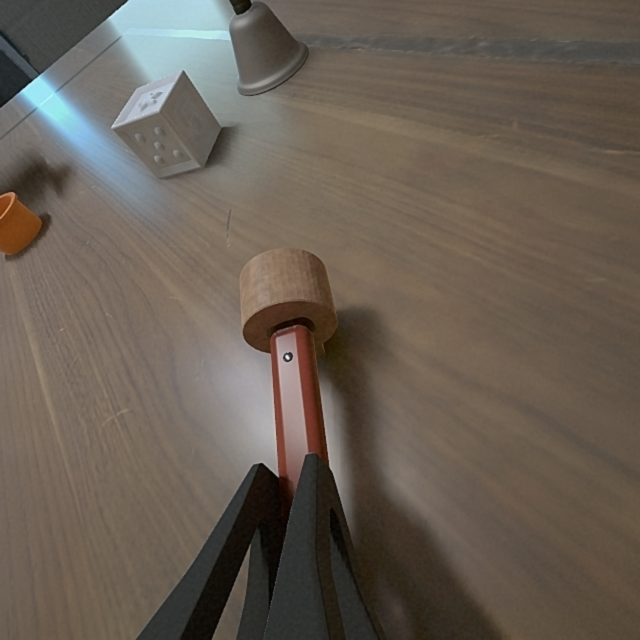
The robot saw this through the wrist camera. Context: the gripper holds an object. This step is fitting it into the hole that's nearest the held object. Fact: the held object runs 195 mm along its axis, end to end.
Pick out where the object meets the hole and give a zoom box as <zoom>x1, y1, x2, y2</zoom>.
<zoom>150, 240, 390, 480</zoom>
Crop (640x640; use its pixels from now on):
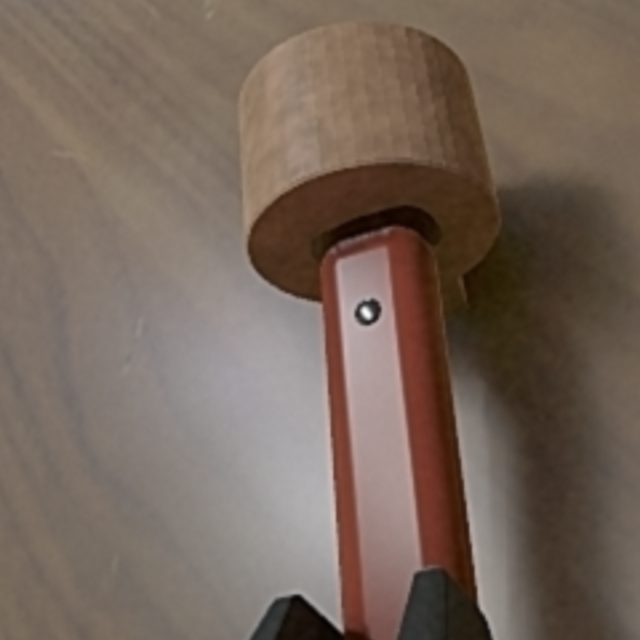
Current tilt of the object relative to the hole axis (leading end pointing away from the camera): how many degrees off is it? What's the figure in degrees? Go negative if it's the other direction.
-7
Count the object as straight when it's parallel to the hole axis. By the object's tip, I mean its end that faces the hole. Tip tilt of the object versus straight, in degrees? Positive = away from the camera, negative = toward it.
-7°
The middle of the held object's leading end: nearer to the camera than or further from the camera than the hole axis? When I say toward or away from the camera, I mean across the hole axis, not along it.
Nearer
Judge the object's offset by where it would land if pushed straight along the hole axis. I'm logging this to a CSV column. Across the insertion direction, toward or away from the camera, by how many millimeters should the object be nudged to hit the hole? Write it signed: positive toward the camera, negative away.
-2.3
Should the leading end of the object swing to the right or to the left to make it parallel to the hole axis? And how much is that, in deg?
2° left
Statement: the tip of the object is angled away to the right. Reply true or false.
true
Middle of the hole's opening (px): (375, 241)
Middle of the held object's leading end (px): (376, 238)
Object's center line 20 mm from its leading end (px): (387, 362)
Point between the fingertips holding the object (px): (380, 603)
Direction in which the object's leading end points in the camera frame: [-0.12, -0.88, 0.46]
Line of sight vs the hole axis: 57°
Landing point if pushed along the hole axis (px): (375, 232)
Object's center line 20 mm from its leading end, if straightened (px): (392, 355)
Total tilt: 7°
